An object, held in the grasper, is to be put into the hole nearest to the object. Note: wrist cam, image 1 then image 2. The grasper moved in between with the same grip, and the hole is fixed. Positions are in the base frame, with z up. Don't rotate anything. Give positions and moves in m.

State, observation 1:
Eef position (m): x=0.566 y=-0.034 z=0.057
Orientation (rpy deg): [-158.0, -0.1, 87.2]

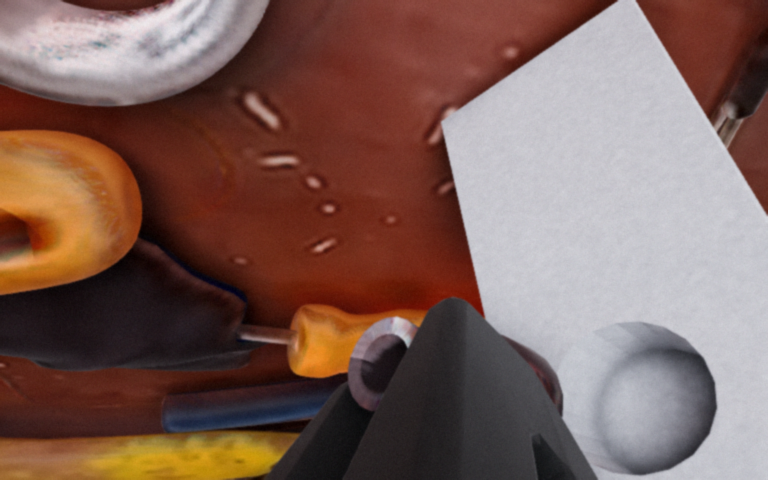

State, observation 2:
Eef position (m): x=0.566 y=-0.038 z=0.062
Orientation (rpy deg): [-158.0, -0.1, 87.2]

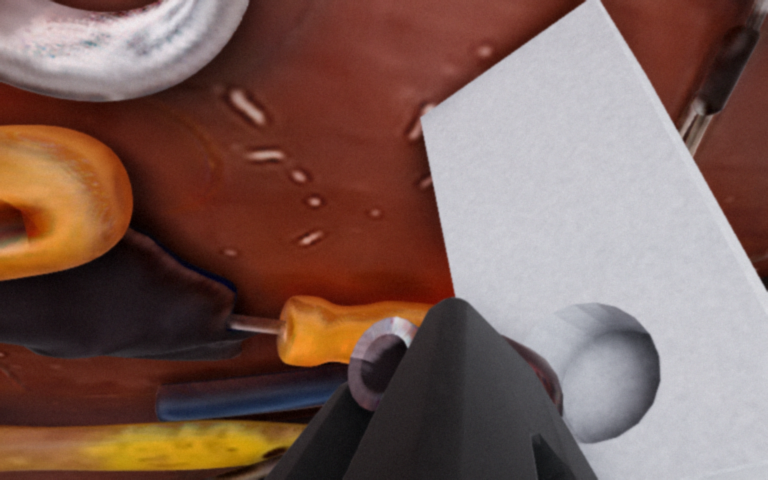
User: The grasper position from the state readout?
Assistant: x=0.566 y=-0.038 z=0.062
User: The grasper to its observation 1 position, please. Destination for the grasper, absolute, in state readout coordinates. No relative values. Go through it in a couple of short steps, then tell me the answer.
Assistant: Now at x=0.566 y=-0.038 z=0.062
Move by x=0.000 y=0.004 z=-0.005
x: 0.566 + 0.000 = 0.566
y: -0.038 + 0.004 = -0.034
z: 0.062 - 0.005 = 0.057
So: x=0.566 y=-0.034 z=0.057
